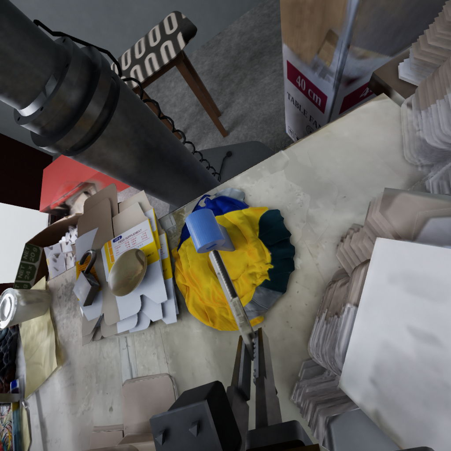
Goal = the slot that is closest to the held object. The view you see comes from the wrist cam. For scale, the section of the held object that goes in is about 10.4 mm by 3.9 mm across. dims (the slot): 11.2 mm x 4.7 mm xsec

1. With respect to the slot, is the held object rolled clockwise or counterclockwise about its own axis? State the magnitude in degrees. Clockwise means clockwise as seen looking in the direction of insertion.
Can't tell exactly from this view: probably between 28° clockwise and 18° counterclockwise. A closer look or another angle would help.
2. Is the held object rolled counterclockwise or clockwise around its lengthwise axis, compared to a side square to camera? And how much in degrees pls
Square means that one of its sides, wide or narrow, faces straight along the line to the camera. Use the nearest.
Unclear from this view: somewhere between 15° counterclockwise and 61° counterclockwise. I'd look again from closer, or from another side.
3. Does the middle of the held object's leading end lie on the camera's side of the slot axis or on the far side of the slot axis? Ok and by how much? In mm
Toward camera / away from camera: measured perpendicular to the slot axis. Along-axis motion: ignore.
Can't tell exactly from this view: somewhere between 5 mm to the camera's side and 10 mm to the far side. A closer look or another angle would help.
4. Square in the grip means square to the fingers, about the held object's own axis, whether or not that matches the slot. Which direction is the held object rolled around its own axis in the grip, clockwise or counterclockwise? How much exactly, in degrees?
Unclear from this view: somewhere between 40° clockwise and 5° counterclockwise. I'd look again from closer, or from another side.
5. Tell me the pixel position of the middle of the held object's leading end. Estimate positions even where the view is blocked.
(212, 251)
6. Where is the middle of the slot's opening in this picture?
(211, 246)
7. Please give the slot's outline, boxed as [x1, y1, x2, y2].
[205, 243, 217, 249]
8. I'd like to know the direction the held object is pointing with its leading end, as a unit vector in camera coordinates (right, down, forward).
[-0.41, -0.85, 0.33]
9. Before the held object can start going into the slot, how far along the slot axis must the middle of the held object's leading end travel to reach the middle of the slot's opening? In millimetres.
3 mm
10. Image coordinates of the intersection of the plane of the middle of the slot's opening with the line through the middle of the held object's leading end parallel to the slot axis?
(211, 248)
